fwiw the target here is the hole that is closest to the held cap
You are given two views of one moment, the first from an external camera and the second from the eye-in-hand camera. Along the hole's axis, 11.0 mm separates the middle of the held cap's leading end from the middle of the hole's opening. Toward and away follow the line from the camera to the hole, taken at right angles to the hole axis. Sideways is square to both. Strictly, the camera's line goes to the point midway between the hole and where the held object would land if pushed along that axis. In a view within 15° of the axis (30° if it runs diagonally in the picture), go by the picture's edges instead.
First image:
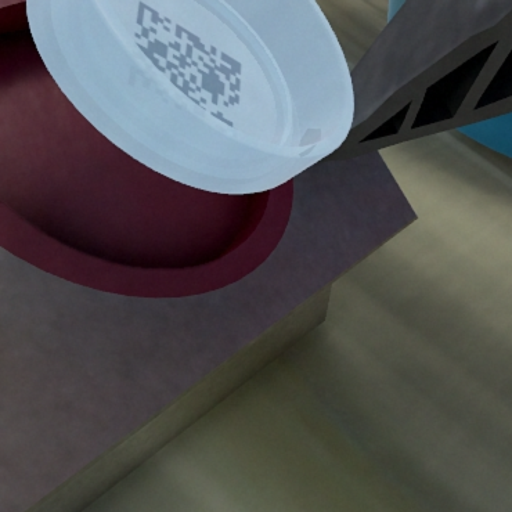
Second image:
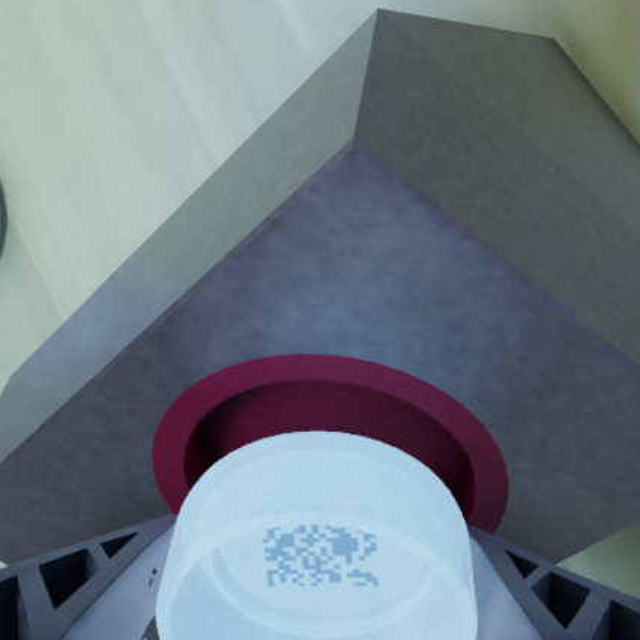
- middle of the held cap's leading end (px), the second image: [322, 535]
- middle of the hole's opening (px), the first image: [139, 139]
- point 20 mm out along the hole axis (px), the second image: [305, 632]
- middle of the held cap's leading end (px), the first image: [186, 77]
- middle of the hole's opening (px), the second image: [328, 483]
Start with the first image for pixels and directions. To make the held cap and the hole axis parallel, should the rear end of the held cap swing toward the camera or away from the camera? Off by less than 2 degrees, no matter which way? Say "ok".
toward
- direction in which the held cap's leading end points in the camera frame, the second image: [0.02, -0.48, 0.88]
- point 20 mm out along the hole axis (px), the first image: [204, 73]
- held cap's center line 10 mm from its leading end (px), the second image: [317, 610]
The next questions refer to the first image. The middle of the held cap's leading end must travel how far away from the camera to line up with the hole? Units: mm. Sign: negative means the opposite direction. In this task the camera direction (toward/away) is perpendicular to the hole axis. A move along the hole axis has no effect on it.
-4.7
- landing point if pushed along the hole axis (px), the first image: [153, 112]
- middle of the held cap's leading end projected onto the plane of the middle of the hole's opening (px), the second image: [334, 458]
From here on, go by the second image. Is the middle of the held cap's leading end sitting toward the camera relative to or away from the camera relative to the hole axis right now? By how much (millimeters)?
toward, 4.8 mm
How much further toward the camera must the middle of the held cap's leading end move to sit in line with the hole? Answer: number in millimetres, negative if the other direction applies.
-4.8
